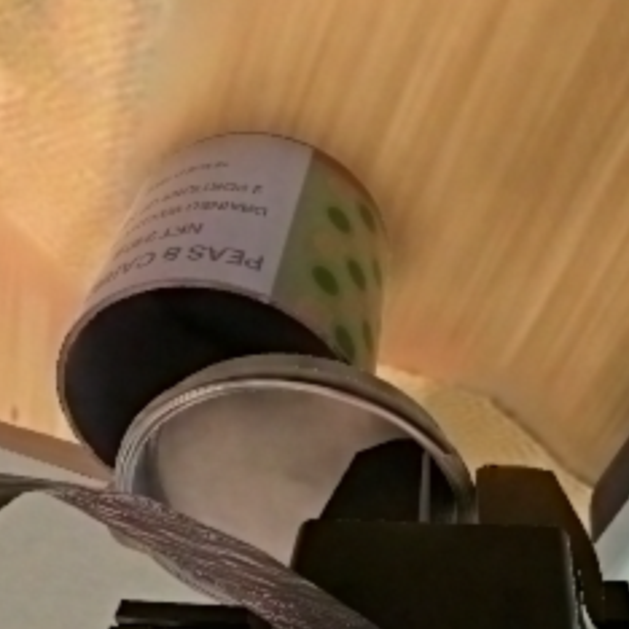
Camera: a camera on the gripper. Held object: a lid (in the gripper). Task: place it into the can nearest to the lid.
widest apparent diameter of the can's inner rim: 303 px
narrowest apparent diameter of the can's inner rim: 217 px
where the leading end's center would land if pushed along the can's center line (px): (309, 421)
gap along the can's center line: 15.0 mm
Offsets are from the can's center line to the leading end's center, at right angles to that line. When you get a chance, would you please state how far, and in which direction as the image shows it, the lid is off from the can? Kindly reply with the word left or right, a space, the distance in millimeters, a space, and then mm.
right 19.5 mm
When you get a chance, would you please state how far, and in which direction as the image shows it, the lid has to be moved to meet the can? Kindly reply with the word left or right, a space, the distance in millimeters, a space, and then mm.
left 19.5 mm
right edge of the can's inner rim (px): (357, 447)
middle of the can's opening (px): (209, 411)
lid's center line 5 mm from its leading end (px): (295, 498)
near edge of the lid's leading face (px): (334, 358)
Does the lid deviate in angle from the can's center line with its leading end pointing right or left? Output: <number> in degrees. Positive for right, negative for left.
0
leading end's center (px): (299, 477)
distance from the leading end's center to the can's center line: 19.9 mm
